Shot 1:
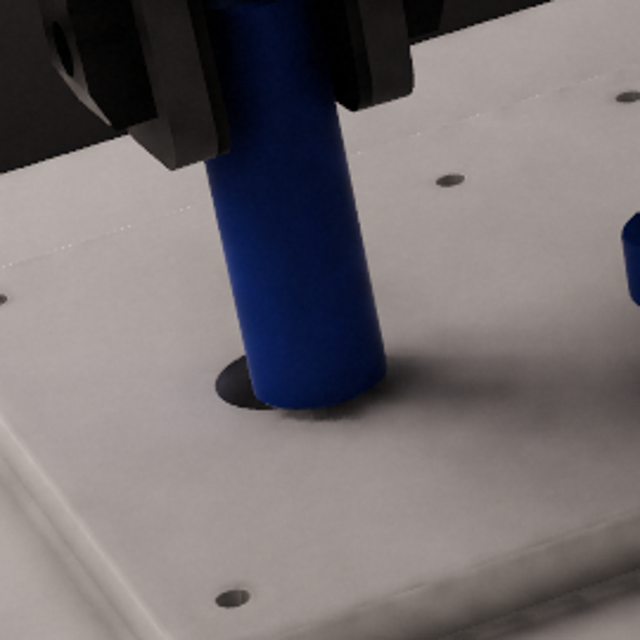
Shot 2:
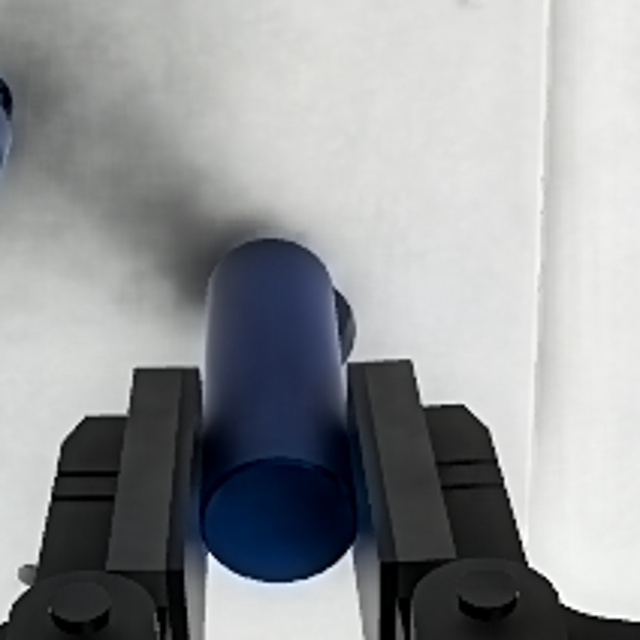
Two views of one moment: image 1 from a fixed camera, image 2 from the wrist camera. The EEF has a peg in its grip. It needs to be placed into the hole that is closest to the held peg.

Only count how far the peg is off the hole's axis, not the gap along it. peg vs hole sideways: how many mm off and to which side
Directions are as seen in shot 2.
2.0 mm, left
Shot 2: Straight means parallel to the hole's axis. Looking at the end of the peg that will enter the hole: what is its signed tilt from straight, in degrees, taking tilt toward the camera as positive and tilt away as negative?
4°
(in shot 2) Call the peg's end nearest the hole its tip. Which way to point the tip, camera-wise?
Away from the camera.
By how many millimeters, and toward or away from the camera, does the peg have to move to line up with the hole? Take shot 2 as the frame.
6.1 mm away from the camera.
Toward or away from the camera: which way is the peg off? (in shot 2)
Toward the camera
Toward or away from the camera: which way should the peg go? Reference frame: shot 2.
Away from the camera
